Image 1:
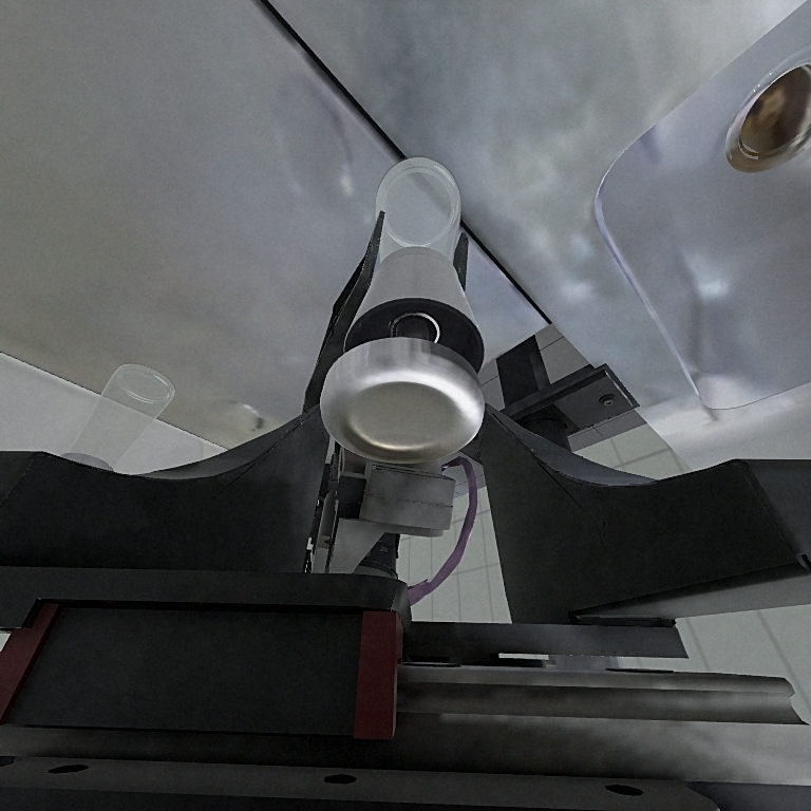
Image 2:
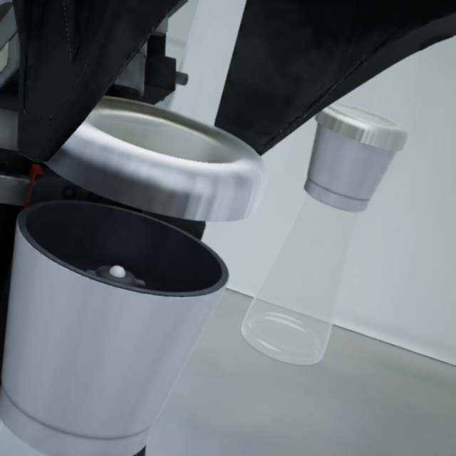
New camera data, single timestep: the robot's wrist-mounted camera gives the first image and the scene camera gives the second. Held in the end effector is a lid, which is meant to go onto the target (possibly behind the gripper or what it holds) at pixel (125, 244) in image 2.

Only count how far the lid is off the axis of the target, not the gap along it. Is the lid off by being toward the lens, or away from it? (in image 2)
Away from the lens, 6.2 mm.
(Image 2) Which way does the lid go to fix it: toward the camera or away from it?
Toward the camera, 6.2 mm.
